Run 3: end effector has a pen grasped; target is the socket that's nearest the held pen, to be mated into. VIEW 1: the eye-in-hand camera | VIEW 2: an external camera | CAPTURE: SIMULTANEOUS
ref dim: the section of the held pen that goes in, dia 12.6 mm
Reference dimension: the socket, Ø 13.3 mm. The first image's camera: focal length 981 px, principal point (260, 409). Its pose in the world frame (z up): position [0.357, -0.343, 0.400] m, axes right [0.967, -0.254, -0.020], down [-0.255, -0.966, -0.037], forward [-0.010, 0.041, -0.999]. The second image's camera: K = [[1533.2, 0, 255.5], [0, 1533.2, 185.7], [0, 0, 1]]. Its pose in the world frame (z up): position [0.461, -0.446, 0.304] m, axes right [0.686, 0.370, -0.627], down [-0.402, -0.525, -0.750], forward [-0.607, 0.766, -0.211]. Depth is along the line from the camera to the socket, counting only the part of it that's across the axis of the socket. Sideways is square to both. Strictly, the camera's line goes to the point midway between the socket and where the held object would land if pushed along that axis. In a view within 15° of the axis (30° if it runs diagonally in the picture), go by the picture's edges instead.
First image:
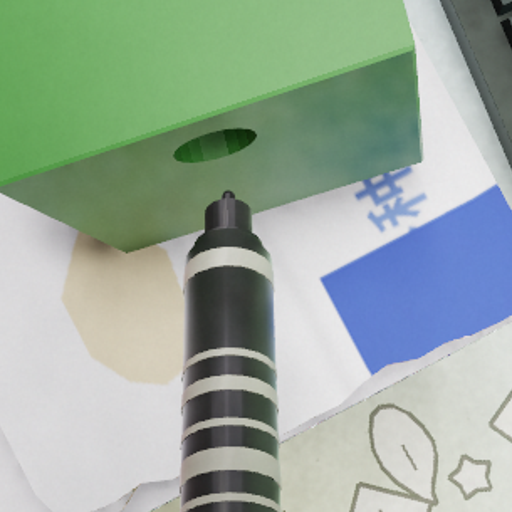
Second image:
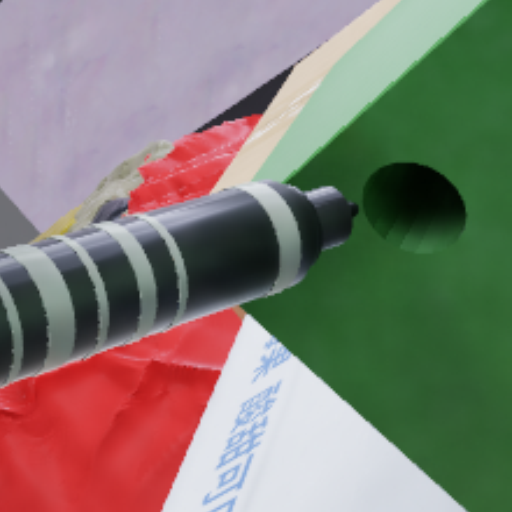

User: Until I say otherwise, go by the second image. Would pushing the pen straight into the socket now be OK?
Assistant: No. Swing the pen's tail end 29° right, pivoting on its leading end. Move the pen 6 mm right and 3 mm farther from the camera. Then guide it straight in.
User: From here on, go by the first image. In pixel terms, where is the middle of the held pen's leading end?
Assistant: (228, 191)
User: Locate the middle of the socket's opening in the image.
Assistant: (215, 146)
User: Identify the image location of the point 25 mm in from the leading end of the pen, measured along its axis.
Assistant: (229, 334)
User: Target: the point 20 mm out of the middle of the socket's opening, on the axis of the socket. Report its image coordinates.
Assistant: (247, 270)
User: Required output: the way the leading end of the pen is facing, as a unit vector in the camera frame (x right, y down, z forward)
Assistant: [-0.02, -0.88, 0.48]
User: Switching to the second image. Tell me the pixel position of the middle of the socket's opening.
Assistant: (413, 208)
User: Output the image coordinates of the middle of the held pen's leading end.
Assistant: (356, 207)
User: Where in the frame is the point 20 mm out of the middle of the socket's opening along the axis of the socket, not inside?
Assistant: (362, 303)
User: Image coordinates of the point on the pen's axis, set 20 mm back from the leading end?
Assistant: (228, 247)
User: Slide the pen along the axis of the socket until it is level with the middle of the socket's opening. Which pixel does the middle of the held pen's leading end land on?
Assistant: (380, 167)
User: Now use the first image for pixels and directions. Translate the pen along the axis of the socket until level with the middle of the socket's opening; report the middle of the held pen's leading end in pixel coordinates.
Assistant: (212, 132)
